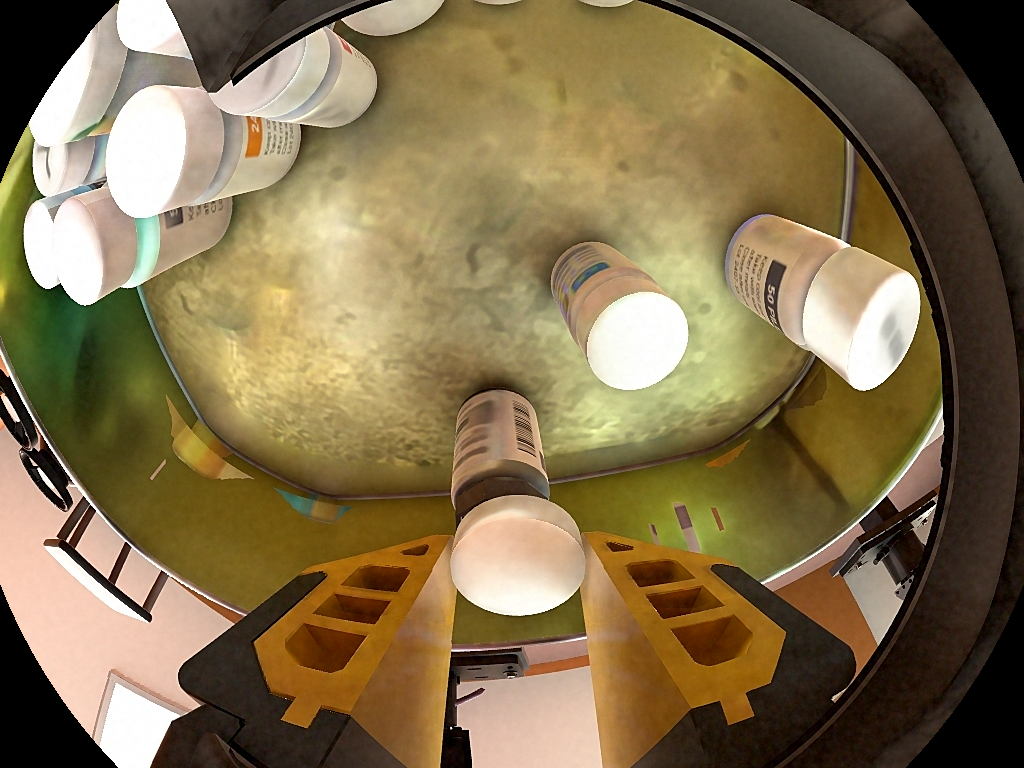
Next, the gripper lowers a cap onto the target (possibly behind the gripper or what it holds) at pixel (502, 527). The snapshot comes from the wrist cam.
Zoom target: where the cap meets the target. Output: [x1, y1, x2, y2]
[400, 430, 600, 630]
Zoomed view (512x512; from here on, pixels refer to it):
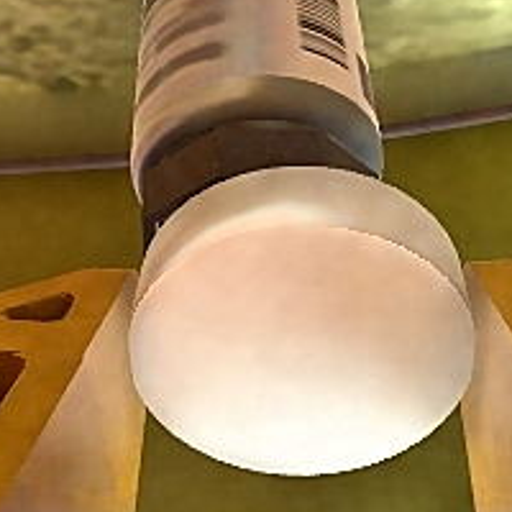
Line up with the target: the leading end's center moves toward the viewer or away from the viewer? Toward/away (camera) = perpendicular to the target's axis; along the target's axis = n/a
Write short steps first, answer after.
Leading end at [301, 298], target at [261, 250]
Gap along the axis ≈ 7.9 mm
Pushed straight on, it lands at [296, 238]
Its miss has a component of 9.9 px toward the viewer
Scale that way ≈ 5.26 px/mm
Offset = 9.9 / 5.26 = 1.9 mm
Answer: away
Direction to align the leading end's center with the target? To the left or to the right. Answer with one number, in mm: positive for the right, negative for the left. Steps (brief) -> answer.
Leading end at [301, 298], target at [261, 250]
Gap along the axis ≈ 7.9 mm
Pushed straight on, it lands at [296, 238]
Its miss has a component of 35.3 px to the right
Scale that way ≈ 9.25 px/mm
Offset = 35.3 / 9.25 = 3.8 mm
Answer: -3.8
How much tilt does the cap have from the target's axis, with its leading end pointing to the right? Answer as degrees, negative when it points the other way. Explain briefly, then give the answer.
Leading end at [301, 298]
10 mm back along its center line: [301, 363]
If it were straight, that would be at [308, 382]
The difference has a component of 5.8 px to the left
At about 10.56 px/mm, that's 5.8 / 10.56 = 0.5 mm
Its tail end leans asin(0.5 / 10) = 3° that way, so its leading end points to the right
Answer: 3
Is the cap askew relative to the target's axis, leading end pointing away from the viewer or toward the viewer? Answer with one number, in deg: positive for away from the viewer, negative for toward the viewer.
19
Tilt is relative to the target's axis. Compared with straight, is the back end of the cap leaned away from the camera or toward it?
Toward the camera
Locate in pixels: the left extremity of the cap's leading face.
[141, 301]
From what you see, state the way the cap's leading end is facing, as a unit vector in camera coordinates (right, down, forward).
[0.01, -0.25, 0.97]
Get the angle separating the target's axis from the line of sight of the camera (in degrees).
55°
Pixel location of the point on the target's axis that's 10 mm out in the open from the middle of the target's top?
[266, 327]
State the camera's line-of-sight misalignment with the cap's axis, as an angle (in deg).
39°
